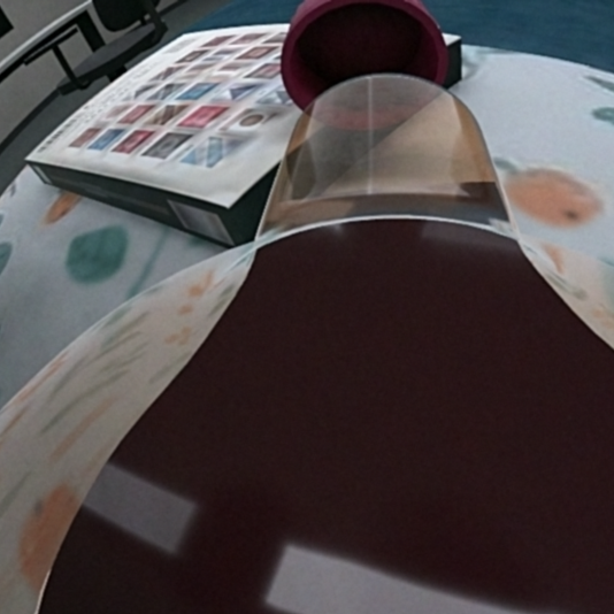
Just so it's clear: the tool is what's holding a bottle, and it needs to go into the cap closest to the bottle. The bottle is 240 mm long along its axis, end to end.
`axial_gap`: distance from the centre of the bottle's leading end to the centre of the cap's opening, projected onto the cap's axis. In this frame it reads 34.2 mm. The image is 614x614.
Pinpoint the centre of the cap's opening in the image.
(364, 65)

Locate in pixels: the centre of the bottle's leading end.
(386, 161)

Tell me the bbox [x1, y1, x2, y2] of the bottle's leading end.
[287, 73, 485, 233]

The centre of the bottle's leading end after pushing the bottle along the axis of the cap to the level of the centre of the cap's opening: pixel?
(366, 65)

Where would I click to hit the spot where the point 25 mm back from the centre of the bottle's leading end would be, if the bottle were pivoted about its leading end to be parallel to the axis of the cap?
(413, 315)

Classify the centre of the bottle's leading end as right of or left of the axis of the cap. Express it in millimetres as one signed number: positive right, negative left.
0.3

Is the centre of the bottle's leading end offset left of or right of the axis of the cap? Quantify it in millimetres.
0.3 mm right

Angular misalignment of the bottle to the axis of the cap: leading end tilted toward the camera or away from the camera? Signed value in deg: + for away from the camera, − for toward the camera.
6

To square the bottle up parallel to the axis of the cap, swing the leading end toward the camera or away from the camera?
Toward

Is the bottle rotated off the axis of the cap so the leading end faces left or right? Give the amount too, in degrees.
4 deg right

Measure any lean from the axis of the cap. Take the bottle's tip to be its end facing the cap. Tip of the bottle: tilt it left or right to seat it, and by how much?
Left by 4°
